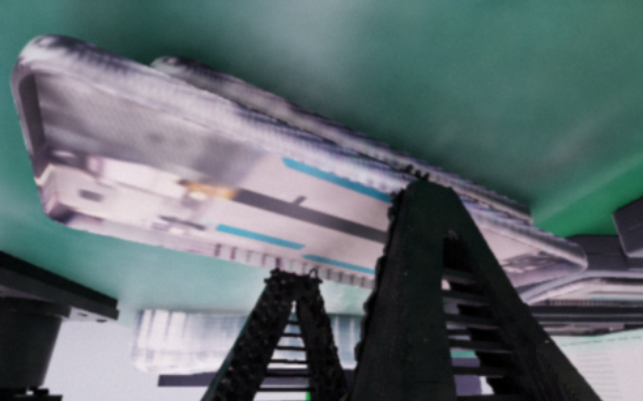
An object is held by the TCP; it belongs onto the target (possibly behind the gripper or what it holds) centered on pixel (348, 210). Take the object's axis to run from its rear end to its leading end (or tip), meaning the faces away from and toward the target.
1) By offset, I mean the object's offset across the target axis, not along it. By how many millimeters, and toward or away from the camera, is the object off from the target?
25 mm toward the camera.
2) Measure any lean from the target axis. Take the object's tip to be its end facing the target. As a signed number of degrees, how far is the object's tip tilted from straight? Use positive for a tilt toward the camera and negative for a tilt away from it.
-2.3°
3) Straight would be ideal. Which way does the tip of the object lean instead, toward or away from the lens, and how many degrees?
Away from the lens, 2.3°
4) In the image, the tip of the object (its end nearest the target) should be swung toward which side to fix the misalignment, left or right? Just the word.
left
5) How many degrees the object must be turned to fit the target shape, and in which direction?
3.2° clockwise
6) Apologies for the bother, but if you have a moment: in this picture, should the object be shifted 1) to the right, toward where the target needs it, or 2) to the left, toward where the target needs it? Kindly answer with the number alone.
1
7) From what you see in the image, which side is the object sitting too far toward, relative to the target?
The left
